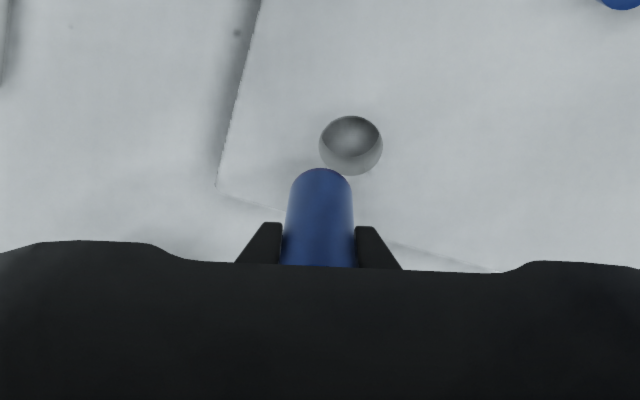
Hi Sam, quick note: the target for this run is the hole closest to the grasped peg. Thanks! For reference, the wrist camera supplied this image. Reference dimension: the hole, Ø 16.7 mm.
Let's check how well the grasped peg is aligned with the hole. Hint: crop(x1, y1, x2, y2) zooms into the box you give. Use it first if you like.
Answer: crop(160, 50, 450, 340)
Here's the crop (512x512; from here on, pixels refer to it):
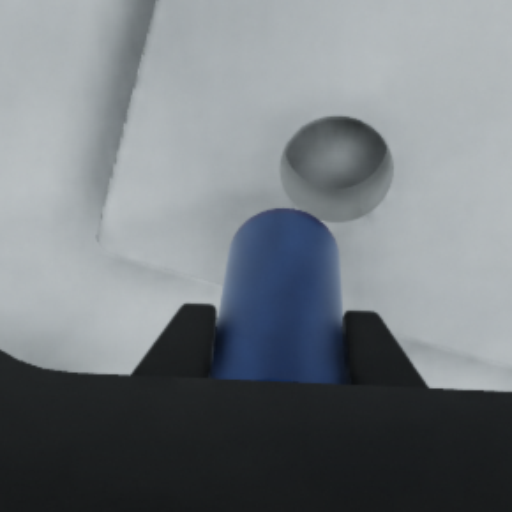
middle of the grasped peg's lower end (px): (284, 259)
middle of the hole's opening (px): (336, 170)
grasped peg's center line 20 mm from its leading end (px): (280, 320)
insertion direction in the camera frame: [0.03, -0.42, 0.90]
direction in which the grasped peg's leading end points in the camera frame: [0.02, -0.40, 0.92]
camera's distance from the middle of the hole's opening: 18.0 cm
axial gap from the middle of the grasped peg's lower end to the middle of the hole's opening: 1.28 cm
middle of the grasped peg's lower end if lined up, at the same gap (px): (337, 202)
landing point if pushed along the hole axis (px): (286, 223)
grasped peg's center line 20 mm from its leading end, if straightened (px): (279, 324)

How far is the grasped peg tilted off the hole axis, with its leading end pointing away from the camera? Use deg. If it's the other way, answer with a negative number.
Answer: 2

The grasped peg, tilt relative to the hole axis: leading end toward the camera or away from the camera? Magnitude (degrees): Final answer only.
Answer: 2° away

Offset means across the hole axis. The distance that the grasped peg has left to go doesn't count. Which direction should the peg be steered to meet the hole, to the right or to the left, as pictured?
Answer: It should be steered to the right.

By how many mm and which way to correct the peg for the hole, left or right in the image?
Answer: 7.5 mm right

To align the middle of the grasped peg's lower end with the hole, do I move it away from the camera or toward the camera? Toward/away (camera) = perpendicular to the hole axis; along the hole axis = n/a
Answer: toward

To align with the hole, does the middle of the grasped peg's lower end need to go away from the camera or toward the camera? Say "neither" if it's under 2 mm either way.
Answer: toward
